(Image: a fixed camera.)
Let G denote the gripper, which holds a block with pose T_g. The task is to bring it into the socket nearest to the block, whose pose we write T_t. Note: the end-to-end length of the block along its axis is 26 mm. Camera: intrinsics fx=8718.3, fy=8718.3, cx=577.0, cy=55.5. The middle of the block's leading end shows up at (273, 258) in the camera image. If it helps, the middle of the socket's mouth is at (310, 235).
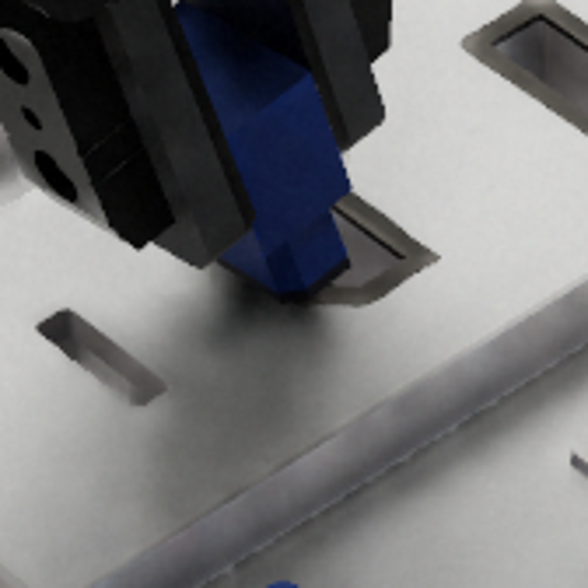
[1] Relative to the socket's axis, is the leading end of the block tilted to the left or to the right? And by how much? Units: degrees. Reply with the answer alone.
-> right, 13 degrees
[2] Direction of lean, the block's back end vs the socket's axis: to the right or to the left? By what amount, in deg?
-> left, 13 degrees
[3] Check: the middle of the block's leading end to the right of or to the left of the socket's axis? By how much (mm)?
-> left, 4 mm
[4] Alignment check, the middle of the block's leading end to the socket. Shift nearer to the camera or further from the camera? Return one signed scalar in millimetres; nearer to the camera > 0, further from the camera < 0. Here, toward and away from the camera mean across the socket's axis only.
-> -6
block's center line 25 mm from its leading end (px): (206, 77)
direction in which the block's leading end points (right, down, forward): [0.25, 0.74, 0.63]
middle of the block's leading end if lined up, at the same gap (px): (309, 215)
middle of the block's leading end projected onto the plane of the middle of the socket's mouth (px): (275, 278)
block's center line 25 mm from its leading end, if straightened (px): (263, 72)
